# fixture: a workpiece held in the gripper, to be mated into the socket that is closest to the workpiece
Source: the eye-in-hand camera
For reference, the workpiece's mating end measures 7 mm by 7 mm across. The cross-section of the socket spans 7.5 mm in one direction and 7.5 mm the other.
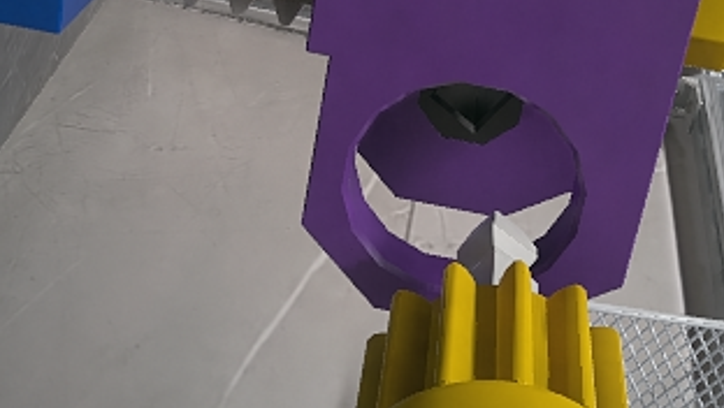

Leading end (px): [497, 230]
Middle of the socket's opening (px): [472, 95]
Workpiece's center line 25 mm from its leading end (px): [493, 379]
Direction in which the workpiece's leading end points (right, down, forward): [0.05, -0.39, 0.92]
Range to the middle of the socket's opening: 17.4 cm
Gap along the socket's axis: 30.0 mm
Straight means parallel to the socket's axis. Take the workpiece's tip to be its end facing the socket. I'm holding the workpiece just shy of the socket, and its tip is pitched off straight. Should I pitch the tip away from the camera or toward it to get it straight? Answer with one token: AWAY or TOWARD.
AWAY
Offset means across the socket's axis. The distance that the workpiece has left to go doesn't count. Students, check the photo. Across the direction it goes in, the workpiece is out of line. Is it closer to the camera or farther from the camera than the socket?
Farther
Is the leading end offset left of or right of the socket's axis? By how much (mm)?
Right, 4.4 mm
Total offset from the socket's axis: 5.8 mm
